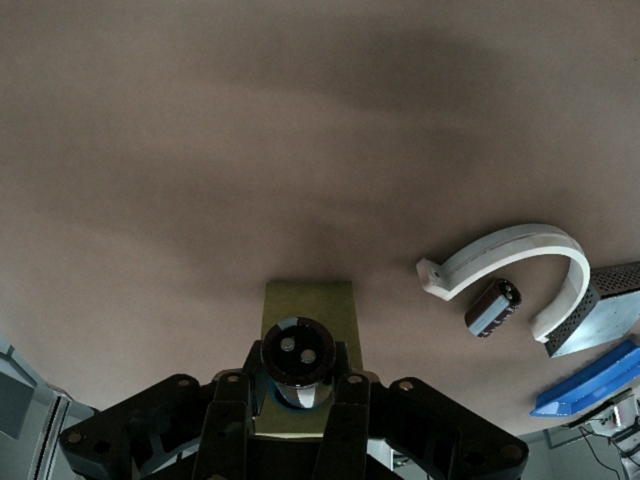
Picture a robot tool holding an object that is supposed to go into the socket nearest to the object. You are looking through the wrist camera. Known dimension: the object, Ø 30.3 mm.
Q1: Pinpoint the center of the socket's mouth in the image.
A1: (299, 383)

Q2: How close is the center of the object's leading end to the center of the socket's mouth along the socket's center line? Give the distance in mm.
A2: 3 mm

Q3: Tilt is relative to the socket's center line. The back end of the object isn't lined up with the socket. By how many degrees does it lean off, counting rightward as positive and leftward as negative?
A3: -2°

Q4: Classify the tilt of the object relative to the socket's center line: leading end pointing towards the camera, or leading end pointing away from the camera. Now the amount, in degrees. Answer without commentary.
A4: away, 10°

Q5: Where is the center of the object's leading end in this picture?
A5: (305, 382)

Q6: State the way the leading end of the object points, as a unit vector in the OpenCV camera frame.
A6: [0.01, 0.62, 0.79]

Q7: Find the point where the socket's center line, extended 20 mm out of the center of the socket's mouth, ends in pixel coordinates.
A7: (297, 369)

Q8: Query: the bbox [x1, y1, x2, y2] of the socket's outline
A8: [271, 358, 328, 409]

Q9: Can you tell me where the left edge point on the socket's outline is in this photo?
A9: (271, 385)

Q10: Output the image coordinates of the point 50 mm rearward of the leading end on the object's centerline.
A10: (299, 357)

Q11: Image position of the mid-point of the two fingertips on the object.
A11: (303, 360)
